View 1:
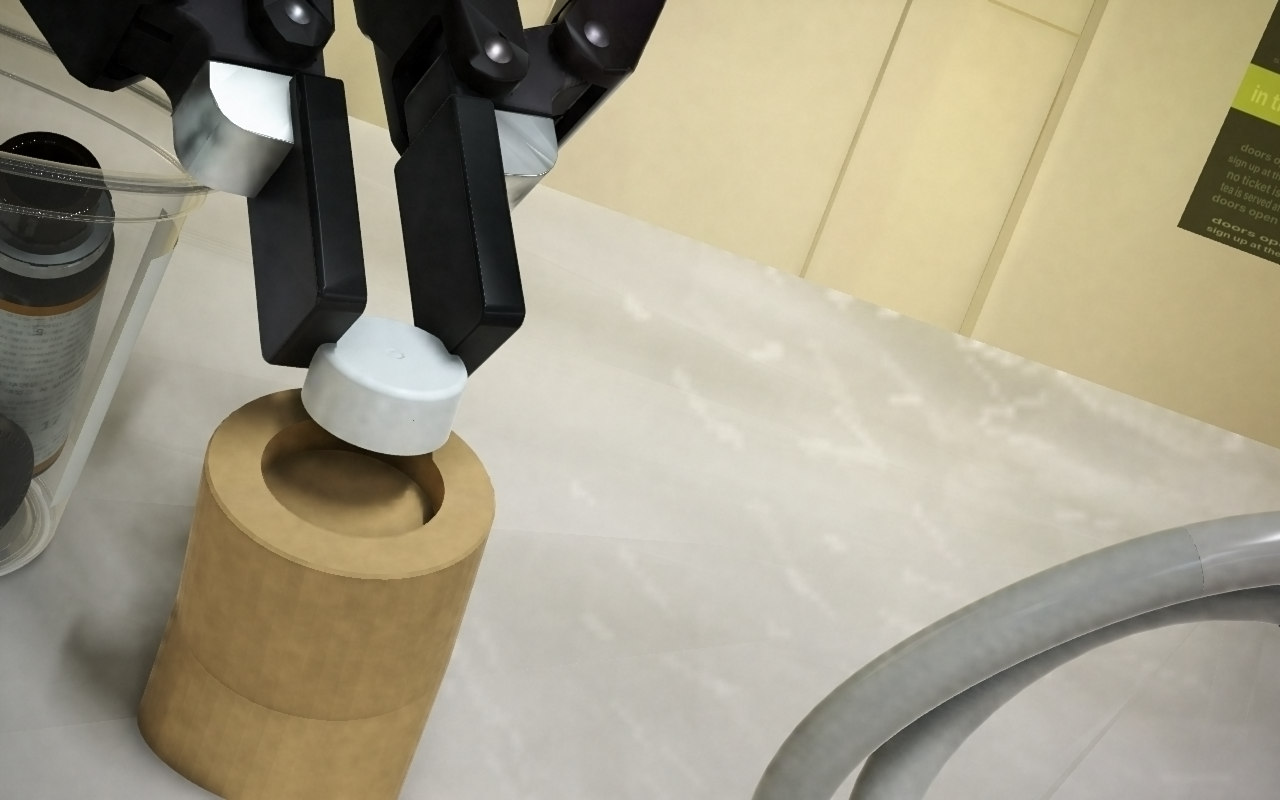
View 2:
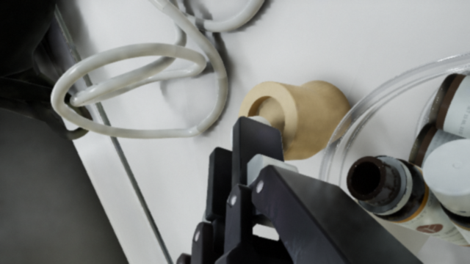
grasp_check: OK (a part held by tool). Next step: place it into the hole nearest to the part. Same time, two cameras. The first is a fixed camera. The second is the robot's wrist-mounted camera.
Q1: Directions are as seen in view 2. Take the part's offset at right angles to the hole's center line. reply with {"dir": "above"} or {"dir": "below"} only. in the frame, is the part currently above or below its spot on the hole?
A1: {"dir": "below"}
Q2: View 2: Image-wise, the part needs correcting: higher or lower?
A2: Higher
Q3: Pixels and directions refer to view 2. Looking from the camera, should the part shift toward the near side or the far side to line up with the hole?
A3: Far side
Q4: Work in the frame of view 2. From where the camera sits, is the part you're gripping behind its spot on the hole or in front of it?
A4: In front
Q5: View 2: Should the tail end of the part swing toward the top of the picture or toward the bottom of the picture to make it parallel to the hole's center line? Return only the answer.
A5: up
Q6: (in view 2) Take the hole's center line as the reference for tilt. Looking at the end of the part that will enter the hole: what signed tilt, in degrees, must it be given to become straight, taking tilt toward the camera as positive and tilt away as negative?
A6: -2°
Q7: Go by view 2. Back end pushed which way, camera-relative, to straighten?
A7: Toward the camera.
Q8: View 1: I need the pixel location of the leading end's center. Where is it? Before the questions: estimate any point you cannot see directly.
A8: (376, 412)
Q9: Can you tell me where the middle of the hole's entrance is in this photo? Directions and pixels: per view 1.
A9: (353, 475)
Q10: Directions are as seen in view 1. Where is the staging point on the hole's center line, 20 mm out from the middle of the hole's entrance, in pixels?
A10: (382, 362)
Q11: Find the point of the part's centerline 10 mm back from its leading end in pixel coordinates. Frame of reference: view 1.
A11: (395, 353)
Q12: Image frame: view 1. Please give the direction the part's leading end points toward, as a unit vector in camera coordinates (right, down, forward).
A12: [-0.34, 0.83, 0.44]
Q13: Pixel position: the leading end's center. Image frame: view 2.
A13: (259, 137)
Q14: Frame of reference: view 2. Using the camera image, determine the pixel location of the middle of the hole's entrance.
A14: (265, 121)
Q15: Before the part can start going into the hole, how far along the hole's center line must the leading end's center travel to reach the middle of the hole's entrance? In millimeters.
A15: 5.4 mm
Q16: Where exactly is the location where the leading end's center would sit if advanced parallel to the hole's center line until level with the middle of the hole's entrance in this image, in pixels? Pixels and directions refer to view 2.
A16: (266, 137)
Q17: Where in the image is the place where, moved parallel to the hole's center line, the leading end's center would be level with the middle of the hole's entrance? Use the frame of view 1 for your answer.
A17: (368, 441)
